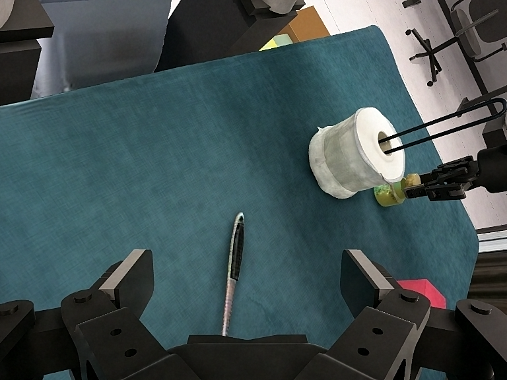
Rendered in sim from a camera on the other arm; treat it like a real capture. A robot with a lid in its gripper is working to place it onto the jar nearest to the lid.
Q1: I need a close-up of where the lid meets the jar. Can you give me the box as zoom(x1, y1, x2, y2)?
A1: zoom(350, 130, 450, 230)
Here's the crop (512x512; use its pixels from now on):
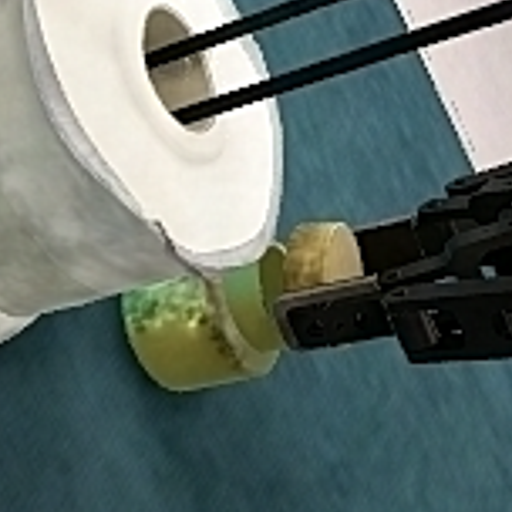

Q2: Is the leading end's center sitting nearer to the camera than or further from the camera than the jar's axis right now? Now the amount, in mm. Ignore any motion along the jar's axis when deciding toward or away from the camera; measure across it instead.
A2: Hard to tell from this view: somewhere between 9.0 mm nearer and 4.0 mm further. A closer look or another angle would help.

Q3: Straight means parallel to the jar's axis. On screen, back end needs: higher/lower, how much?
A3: Higher, 14°

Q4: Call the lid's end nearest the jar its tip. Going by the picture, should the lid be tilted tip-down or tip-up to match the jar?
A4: tip-down

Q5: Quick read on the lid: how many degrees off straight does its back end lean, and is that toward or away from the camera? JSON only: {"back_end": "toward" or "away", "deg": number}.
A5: {"back_end": "away", "deg": 5}

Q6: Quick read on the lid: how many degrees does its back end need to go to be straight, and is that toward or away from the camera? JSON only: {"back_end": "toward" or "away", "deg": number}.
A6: {"back_end": "toward", "deg": 5}
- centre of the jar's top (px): [284, 291]
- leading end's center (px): [303, 286]
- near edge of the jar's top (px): [260, 298]
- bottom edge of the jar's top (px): [301, 344]
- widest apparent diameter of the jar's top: 110 px
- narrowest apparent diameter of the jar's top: 47 px
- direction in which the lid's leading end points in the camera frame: [-0.73, 0.03, 0.68]
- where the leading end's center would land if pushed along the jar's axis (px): [283, 292]
